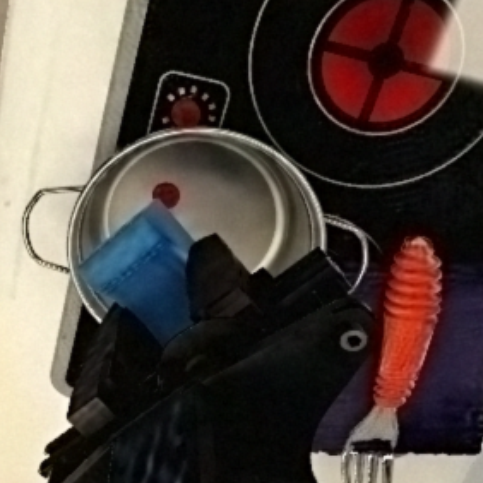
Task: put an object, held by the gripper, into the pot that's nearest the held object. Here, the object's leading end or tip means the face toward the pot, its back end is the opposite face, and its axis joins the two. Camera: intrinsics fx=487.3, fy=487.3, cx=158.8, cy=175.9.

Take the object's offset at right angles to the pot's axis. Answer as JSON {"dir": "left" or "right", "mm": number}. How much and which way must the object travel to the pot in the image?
{"dir": "right", "mm": 6.2}
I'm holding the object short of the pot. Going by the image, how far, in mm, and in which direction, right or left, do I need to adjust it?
6.2 mm, right
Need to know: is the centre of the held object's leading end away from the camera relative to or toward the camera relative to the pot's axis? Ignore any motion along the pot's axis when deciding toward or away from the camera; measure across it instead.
Away
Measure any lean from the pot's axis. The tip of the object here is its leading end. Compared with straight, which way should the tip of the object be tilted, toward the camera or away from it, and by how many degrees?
Toward the camera, 11.1°
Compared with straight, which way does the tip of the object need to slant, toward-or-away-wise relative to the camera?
Toward the camera
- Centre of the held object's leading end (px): (182, 285)
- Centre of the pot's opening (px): (196, 254)
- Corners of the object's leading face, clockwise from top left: (99, 245), (157, 196), (269, 328), (206, 372)
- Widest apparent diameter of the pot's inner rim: 248 px
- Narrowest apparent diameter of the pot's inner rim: 222 px
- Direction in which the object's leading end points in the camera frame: [0.16, -0.14, 0.98]
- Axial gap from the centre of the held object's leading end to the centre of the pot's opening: 12.4 mm
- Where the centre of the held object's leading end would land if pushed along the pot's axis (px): (181, 269)
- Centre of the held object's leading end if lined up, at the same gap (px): (198, 269)
